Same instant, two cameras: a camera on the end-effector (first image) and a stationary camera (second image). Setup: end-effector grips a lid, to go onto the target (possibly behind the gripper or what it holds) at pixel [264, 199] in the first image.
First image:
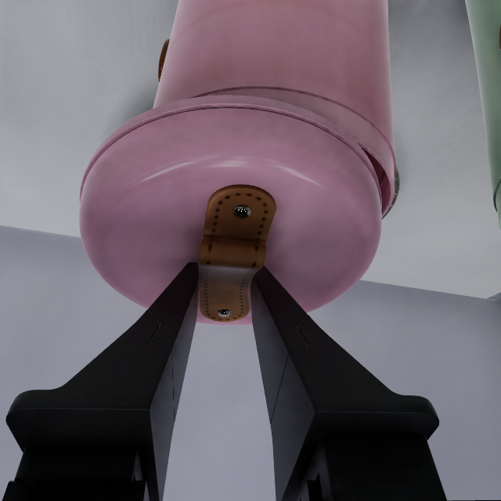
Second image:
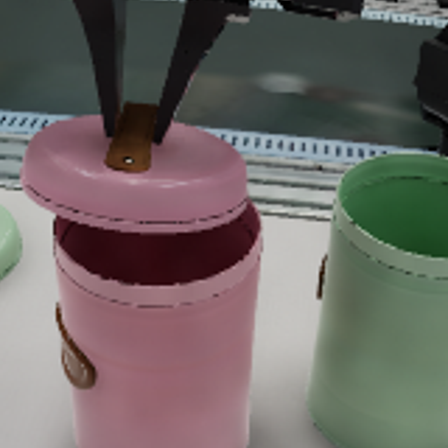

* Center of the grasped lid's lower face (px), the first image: (232, 218)
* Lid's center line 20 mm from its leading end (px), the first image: (231, 261)
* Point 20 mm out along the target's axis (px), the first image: (260, 242)
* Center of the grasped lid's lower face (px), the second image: (133, 186)
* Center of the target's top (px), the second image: (157, 220)
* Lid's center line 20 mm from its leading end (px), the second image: (138, 147)
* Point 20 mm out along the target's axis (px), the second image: (157, 186)
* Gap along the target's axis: 14.7 mm
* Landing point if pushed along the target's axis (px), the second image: (134, 210)
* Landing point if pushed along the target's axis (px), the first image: (236, 186)
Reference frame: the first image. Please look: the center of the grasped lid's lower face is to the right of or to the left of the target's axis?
Left
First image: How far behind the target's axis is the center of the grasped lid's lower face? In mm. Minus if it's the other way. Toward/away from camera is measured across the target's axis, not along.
-7.4
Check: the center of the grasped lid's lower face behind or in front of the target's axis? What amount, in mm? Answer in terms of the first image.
7.4 mm in front
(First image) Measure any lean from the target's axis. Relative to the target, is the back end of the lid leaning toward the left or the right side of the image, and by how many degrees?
Toward the right side, 5 degrees
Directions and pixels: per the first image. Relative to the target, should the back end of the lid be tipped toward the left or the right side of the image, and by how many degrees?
Toward the left side, 5 degrees
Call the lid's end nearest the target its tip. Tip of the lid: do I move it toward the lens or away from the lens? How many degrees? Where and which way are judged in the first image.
Toward the lens, 13°
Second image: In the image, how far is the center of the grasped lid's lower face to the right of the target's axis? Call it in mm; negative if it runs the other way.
-11.4
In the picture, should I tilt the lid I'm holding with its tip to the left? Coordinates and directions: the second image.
No
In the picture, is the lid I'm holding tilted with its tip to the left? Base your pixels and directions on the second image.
Yes
